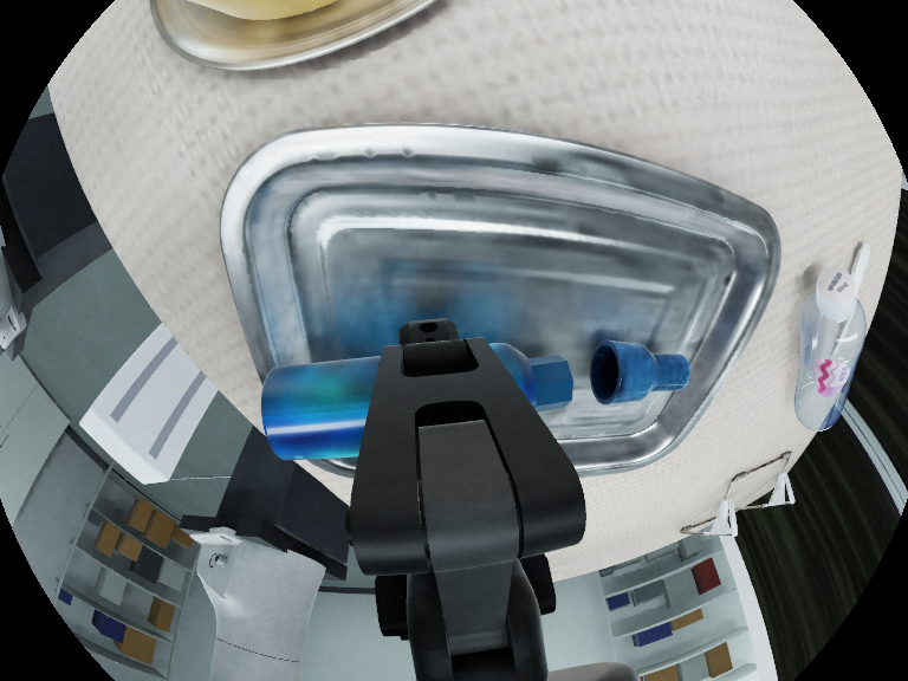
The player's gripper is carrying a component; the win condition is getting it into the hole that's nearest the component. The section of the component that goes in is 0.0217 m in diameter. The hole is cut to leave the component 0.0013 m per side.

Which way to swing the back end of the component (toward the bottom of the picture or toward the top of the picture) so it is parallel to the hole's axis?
Up

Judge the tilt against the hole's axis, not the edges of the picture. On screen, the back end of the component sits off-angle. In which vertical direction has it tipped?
Down

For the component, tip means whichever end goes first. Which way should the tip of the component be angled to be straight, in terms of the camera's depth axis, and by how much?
Toward the camera, 3°

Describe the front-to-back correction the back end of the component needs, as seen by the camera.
Leaning away from the camera

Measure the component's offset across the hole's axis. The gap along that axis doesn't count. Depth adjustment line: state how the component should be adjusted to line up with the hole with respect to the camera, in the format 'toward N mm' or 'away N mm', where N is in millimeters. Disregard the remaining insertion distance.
toward 4.3 mm

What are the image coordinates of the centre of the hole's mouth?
[604, 372]

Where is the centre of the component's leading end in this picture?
[561, 380]

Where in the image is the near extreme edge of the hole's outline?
[618, 372]

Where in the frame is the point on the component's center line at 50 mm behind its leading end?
[449, 397]

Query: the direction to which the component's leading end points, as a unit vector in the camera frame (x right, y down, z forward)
[0.99, -0.11, 0.13]

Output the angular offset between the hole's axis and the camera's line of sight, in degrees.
60°

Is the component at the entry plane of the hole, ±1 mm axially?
No

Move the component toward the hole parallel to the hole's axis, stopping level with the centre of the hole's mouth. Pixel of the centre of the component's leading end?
[599, 380]

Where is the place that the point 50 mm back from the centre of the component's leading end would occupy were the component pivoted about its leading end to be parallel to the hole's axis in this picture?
[448, 379]

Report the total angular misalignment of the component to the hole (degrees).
9°
